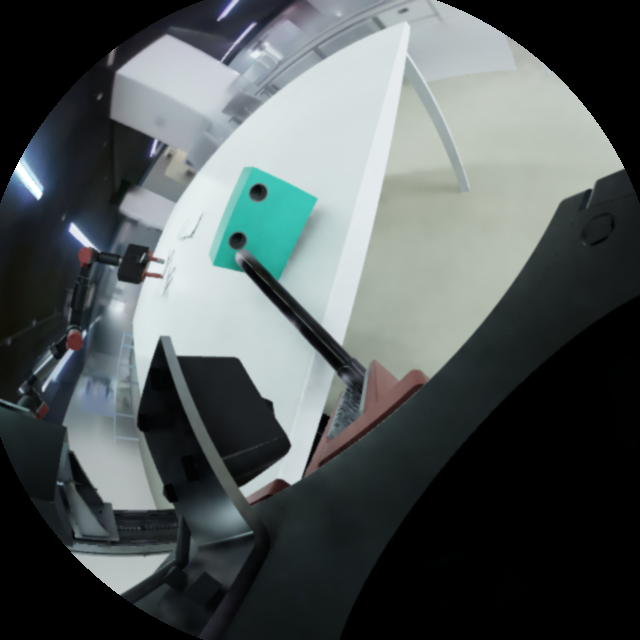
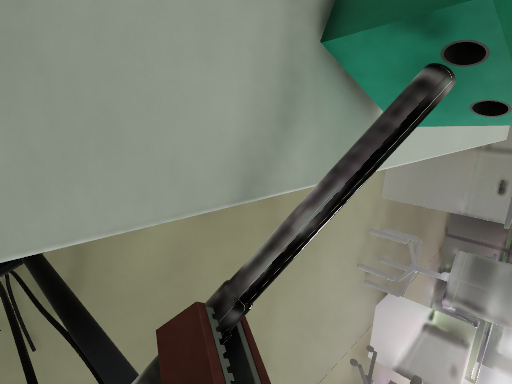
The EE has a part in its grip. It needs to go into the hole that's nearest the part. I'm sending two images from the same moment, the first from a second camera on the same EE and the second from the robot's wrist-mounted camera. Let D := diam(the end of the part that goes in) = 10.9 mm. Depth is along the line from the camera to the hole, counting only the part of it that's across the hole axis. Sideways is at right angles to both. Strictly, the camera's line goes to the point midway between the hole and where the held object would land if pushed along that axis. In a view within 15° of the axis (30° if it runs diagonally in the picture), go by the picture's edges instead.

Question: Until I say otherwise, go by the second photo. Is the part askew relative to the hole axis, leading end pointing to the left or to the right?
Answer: right
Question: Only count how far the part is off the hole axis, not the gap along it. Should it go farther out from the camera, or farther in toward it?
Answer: Farther out from the camera, 4.9 mm.
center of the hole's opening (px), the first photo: (237, 240)
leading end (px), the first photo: (240, 254)
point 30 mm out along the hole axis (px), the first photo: (249, 255)
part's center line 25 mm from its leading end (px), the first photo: (261, 277)
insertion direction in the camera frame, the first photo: [-0.52, -0.55, 0.66]
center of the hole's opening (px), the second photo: (464, 54)
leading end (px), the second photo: (442, 73)
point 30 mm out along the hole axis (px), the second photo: (437, 138)
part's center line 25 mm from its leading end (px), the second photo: (386, 133)
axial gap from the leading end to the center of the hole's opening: 10.6 mm
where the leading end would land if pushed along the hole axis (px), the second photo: (452, 43)
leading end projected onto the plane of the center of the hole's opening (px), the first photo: (236, 249)
